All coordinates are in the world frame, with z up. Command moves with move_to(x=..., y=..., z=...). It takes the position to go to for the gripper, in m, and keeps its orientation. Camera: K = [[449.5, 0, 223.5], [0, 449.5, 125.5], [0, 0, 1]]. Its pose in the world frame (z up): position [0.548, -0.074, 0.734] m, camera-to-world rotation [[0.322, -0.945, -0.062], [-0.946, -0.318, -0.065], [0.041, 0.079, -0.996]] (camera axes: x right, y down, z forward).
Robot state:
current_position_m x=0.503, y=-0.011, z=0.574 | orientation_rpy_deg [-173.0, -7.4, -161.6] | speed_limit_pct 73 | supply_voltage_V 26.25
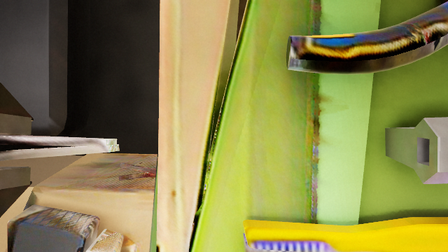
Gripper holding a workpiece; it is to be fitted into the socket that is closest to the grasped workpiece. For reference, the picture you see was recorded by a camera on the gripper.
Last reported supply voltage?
26.25 V

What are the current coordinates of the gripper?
x=0.503, y=-0.011, z=0.574

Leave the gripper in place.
move_to(x=0.503, y=-0.011, z=0.574)
